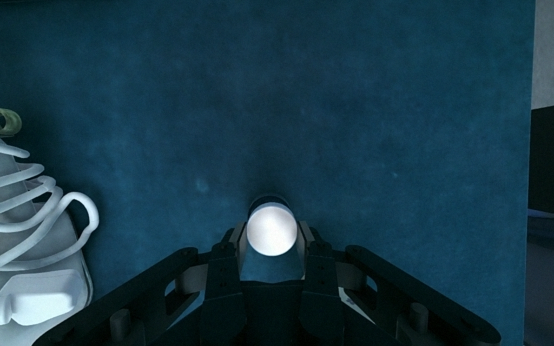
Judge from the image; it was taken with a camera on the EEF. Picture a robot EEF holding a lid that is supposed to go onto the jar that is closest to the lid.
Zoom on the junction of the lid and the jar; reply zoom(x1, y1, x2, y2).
zoom(210, 190, 310, 290)
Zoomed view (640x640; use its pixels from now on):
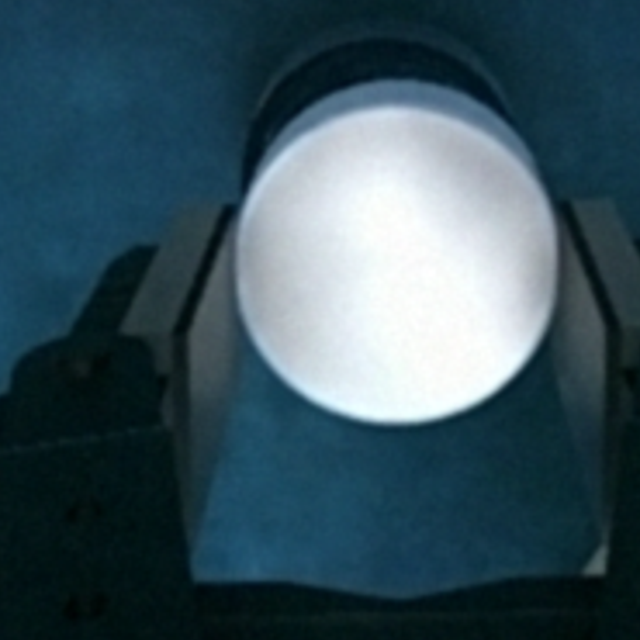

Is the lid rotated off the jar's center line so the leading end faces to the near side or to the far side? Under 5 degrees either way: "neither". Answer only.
neither

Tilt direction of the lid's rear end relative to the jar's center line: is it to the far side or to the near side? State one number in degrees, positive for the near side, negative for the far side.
0

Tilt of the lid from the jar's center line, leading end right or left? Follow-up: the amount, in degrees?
1 degree right

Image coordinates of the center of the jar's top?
(383, 205)

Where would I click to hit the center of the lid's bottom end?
(397, 231)

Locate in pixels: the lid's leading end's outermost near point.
(396, 79)

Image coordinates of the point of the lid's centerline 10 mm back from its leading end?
(397, 259)

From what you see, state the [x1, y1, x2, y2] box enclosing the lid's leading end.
[243, 79, 551, 379]

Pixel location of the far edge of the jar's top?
(384, 333)

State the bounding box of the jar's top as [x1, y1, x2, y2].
[252, 76, 512, 330]

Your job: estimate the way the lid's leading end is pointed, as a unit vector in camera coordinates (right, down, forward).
[-0.02, -0.08, 1.00]

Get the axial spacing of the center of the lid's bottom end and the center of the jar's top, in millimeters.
8.9

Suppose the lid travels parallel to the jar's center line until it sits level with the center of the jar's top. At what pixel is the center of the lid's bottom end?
(397, 208)

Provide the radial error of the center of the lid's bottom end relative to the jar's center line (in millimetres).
2.0
